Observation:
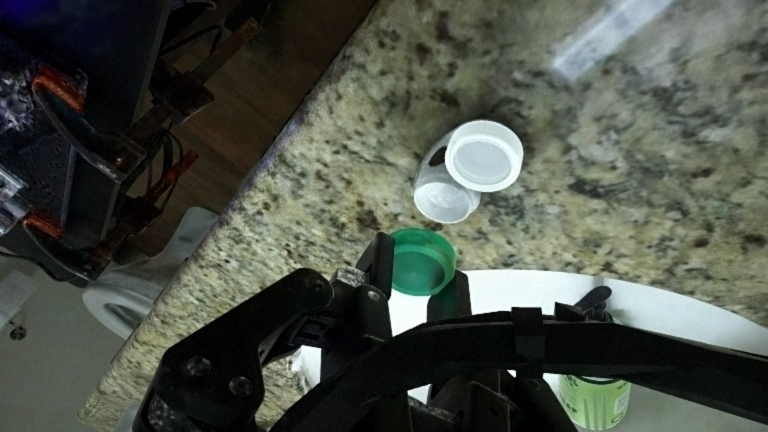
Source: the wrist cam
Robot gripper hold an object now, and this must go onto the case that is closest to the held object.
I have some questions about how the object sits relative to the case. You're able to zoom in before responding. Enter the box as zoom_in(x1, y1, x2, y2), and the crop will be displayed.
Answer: zoom_in(340, 100, 570, 330)
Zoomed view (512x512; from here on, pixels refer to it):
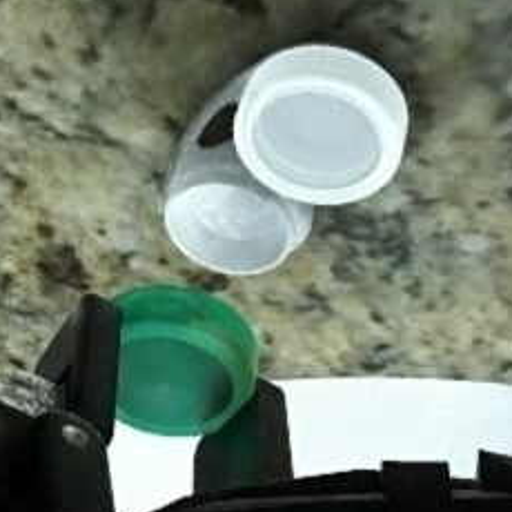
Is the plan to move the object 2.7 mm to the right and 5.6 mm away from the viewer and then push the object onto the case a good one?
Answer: No. Swing the object's rear end 7° to the left and 5° away from the viewer, pivoting on its leading end. Then make that move, and guide it straight on.
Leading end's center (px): (172, 345)
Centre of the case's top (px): (227, 229)
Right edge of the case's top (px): (290, 250)
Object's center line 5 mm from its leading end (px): (169, 366)
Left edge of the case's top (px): (164, 208)
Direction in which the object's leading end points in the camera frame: [0.17, -0.67, 0.72]
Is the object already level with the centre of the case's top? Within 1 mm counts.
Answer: No
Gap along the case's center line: 37.4 mm
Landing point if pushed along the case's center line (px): (220, 206)
